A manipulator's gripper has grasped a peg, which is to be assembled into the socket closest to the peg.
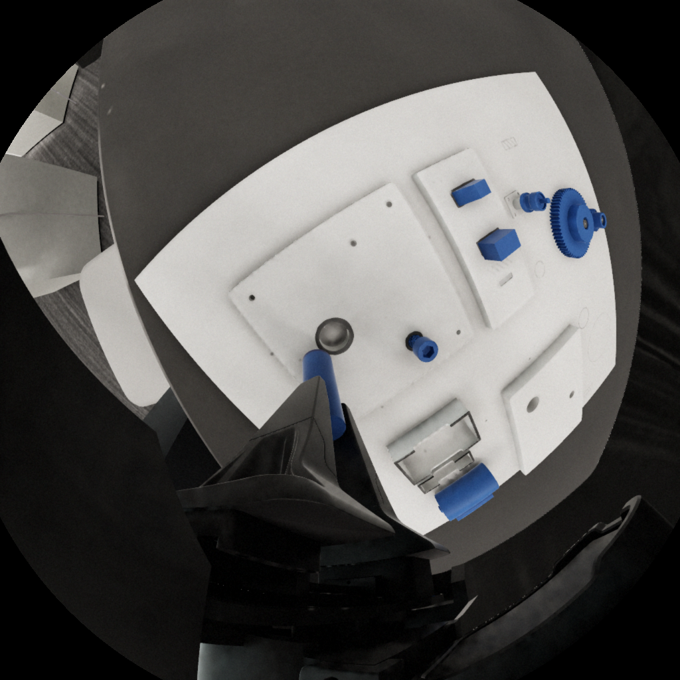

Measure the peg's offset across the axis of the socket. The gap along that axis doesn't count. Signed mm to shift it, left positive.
-13.0 mm

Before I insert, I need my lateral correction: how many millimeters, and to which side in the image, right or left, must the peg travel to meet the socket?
13.0 mm, right

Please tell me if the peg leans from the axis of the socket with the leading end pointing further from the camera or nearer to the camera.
nearer

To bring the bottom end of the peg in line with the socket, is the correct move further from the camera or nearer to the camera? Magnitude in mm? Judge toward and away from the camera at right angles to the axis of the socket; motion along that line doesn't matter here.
nearer, 7.9 mm

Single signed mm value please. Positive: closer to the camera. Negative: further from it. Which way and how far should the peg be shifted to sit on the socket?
7.9

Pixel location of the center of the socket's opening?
[334, 337]

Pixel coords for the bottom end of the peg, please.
[316, 361]

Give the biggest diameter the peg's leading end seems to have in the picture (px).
30 px

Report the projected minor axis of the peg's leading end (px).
25 px

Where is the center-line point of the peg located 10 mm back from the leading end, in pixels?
[318, 372]

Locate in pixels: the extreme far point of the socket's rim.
[338, 350]

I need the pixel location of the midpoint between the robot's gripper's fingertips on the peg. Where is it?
[321, 394]

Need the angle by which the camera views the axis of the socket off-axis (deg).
19°

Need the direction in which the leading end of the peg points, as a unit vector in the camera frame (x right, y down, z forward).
[-0.14, -0.46, 0.87]

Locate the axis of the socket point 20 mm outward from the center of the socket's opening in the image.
[339, 349]

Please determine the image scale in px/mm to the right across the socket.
1.8

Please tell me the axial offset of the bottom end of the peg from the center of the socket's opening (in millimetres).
8.4 mm

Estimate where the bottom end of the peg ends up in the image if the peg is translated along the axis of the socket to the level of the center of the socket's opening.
[315, 355]

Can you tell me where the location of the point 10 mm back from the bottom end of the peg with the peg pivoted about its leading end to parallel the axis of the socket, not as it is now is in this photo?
[318, 369]
